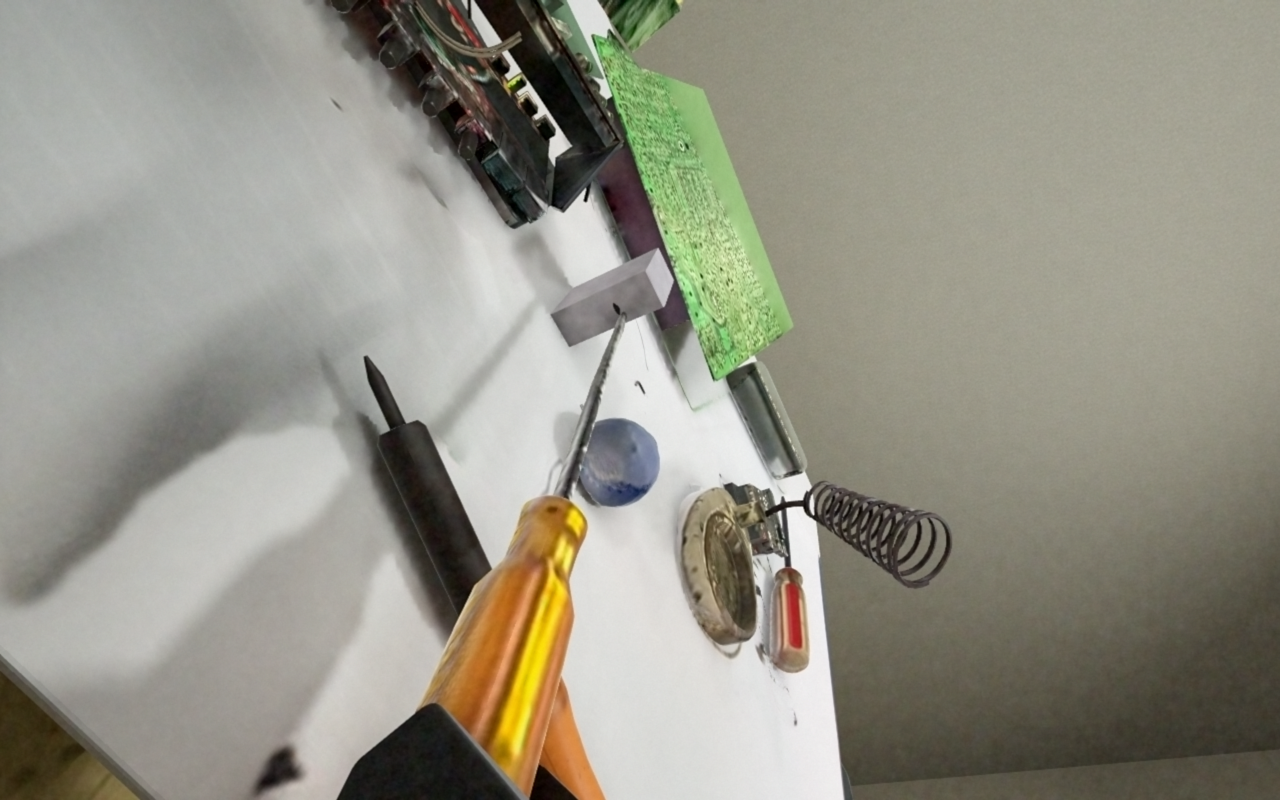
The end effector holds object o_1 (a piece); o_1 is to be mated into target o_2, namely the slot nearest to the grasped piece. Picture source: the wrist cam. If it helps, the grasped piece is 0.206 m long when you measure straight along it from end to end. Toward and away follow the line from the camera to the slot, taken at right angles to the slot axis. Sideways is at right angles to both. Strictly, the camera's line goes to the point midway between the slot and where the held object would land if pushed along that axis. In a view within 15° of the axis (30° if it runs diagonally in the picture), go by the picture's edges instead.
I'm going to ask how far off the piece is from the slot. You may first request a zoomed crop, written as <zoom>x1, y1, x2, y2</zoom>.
<zoom>570, 260, 670, 360</zoom>
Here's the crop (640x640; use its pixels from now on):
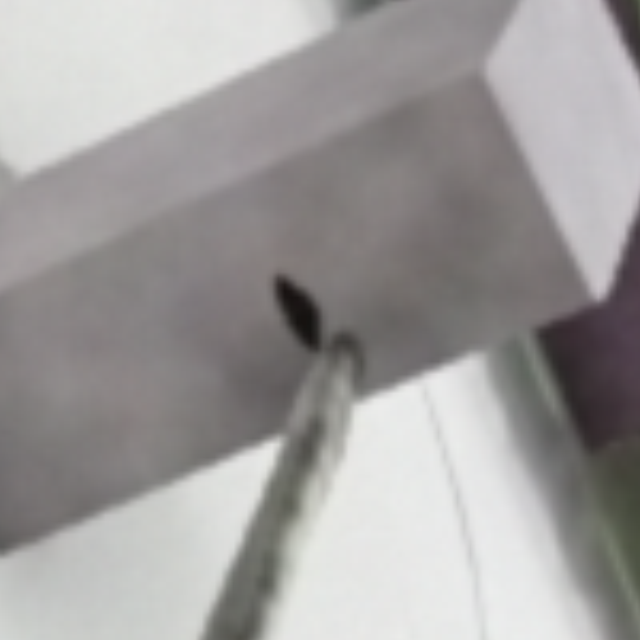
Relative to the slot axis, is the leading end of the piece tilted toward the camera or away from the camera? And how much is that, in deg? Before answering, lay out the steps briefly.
If it were straight, the piece would be seen about 23° from end-on
It's seen about 25° from end-on
Its back end leans 25 - 23 = 2° away from the camera, so its leading end points toward the camera
Answer: toward, 2 deg
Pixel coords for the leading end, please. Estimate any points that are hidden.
[353, 340]
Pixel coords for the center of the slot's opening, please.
[300, 312]
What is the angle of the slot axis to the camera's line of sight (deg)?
23 deg
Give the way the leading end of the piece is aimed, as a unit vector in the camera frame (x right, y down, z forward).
[0.13, -0.54, 0.83]
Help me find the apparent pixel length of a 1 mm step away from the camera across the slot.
13.4
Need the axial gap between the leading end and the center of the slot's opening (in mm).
0.4 mm
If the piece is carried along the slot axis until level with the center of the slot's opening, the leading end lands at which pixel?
[354, 338]
